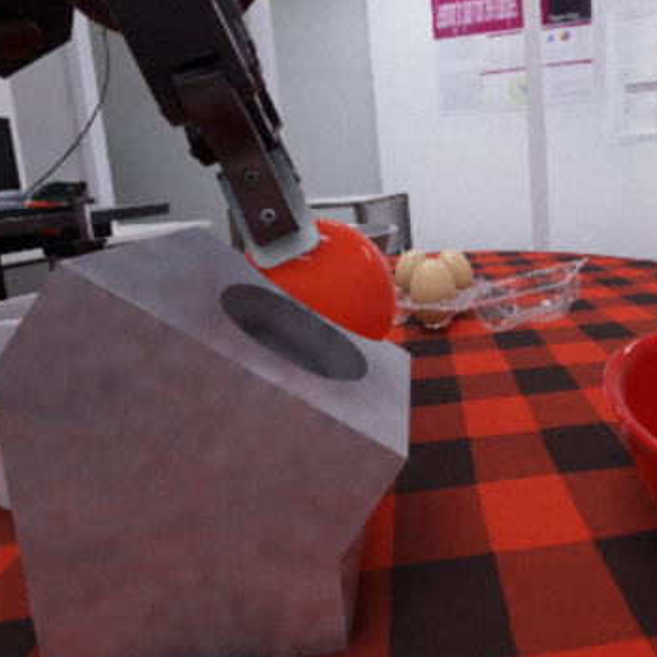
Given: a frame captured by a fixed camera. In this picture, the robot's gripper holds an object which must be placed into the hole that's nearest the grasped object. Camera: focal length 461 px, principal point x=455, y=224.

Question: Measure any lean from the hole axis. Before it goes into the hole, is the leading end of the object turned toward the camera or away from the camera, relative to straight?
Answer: toward
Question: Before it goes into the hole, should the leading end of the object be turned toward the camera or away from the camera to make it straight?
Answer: away
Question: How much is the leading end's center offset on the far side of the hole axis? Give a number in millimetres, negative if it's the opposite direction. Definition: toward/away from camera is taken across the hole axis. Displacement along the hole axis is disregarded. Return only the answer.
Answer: -1.8
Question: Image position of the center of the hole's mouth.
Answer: x=297, y=331
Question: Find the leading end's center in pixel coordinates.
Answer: x=315, y=297
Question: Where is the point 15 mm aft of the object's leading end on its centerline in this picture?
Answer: x=338, y=264
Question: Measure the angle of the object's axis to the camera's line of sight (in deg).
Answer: 78
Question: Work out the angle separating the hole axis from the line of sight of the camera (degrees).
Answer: 66
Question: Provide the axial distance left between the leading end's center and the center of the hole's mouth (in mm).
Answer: 15.6
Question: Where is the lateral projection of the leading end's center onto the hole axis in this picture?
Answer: x=319, y=297
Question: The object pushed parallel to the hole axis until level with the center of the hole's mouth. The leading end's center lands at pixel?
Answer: x=293, y=331
